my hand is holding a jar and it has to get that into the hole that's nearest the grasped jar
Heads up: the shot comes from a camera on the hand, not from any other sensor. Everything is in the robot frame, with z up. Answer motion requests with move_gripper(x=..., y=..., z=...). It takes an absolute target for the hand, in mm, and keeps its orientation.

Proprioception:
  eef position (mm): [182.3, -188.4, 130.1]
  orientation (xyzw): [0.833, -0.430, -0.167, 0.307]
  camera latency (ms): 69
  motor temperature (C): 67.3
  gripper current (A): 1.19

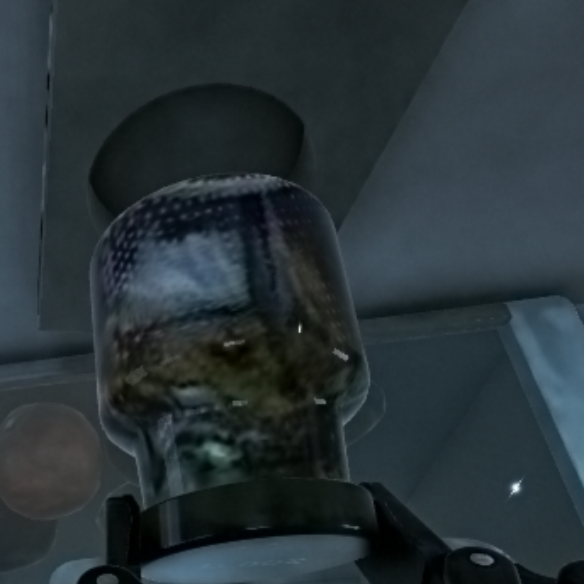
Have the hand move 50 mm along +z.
move_gripper(x=182.3, y=-188.4, z=180.1)

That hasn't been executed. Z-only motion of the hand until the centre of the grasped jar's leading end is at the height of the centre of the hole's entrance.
move_gripper(x=182.3, y=-188.4, z=98.3)
